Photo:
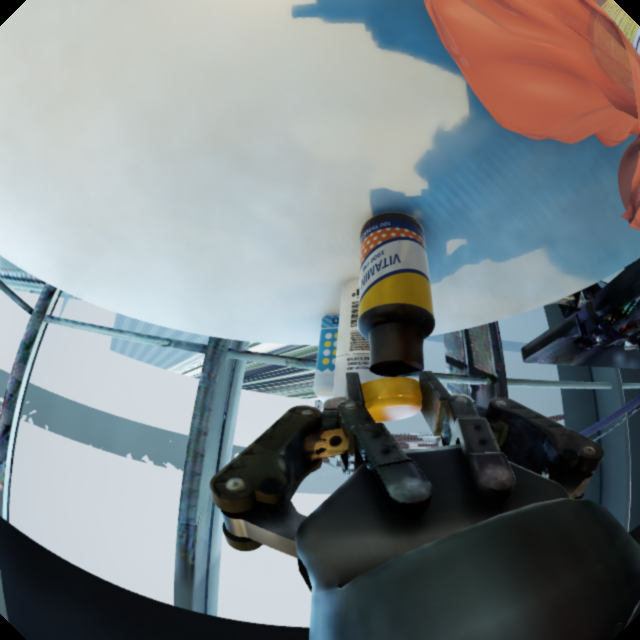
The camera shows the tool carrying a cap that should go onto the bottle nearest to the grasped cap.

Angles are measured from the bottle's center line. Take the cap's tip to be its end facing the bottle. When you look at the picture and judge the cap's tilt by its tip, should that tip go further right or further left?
The tip should go further right.
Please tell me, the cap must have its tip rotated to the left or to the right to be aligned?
To the right.
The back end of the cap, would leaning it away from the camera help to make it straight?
Yes
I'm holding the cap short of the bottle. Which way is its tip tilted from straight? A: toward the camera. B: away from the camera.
B
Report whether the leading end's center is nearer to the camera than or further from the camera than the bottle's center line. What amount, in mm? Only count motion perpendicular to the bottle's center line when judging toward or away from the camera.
9 mm further
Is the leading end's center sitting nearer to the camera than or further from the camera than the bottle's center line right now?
Further
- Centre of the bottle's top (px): [396, 369]
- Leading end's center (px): [386, 389]
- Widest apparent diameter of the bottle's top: 55 px
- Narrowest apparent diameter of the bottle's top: 17 px
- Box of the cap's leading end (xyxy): [353, 376, 420, 399]
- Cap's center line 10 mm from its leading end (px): [388, 405]
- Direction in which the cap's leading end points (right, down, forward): [-0.01, -0.84, 0.54]
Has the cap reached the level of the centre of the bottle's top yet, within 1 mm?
No
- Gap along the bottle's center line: 10 mm
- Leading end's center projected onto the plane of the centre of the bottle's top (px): [387, 374]
